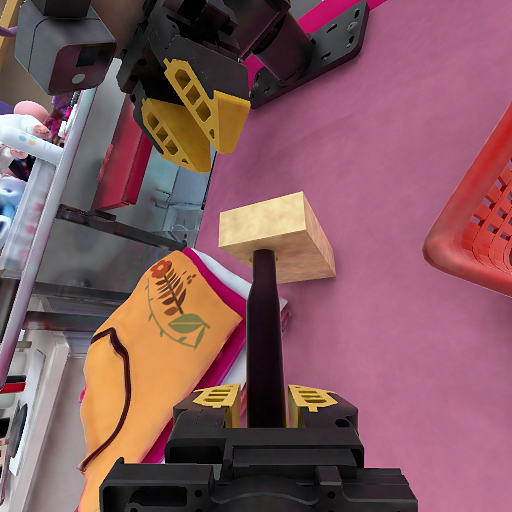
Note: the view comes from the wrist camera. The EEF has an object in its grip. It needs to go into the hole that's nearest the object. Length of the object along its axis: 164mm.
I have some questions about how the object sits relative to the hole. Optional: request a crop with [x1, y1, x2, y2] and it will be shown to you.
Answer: [200, 190, 330, 320]
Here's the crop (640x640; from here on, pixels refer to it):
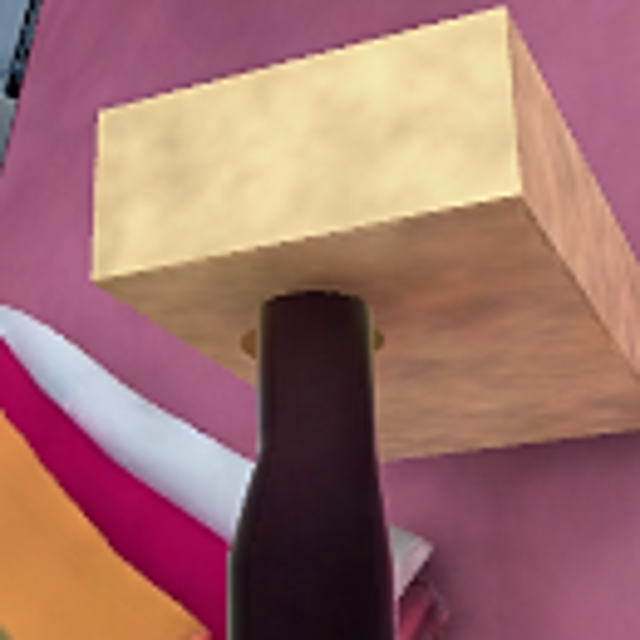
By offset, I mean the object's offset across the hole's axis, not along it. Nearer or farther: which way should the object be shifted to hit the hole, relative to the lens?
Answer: Farther
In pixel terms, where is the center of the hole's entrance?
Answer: (312, 342)
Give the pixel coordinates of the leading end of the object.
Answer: (313, 307)
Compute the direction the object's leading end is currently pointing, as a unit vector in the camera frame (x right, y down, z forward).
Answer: [0.01, -0.94, 0.35]
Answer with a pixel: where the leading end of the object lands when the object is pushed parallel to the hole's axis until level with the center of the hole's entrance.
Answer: (313, 305)
